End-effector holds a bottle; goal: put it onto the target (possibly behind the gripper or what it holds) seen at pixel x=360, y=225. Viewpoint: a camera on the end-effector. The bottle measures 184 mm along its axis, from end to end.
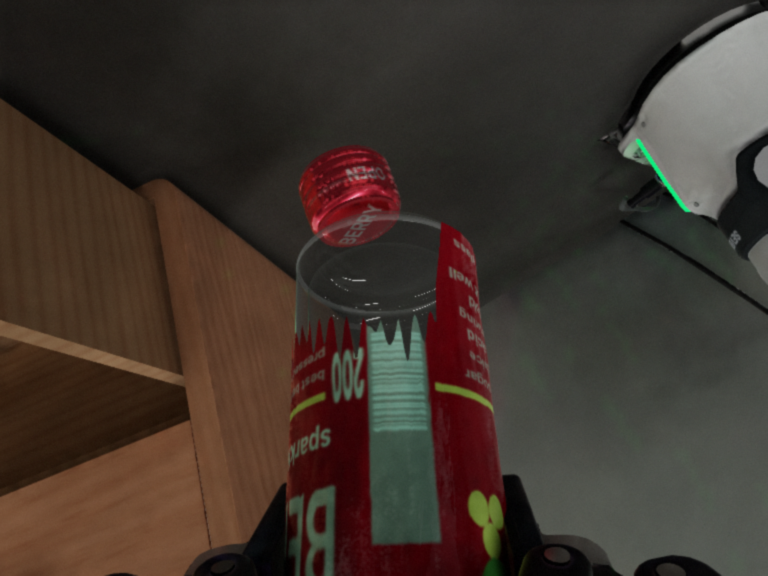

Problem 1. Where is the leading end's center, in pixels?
(384, 259)
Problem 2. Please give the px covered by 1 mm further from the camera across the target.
1.7
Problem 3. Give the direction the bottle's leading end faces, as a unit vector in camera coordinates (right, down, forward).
[-0.03, -0.85, 0.53]
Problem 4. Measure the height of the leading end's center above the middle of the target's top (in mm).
6.5 mm
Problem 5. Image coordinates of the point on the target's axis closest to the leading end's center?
(366, 244)
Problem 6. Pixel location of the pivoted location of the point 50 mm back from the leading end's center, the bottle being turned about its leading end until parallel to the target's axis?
(440, 414)
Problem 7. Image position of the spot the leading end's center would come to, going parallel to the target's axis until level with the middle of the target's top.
(378, 241)
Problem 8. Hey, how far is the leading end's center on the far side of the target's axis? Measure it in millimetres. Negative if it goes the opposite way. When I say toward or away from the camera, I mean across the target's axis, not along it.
13.1
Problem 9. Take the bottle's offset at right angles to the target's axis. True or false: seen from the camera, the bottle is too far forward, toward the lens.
False
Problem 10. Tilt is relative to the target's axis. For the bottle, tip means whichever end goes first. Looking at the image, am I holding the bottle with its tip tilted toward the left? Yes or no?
No
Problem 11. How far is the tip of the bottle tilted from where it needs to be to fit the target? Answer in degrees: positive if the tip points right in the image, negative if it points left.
+14°
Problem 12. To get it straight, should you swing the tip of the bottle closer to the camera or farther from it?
closer
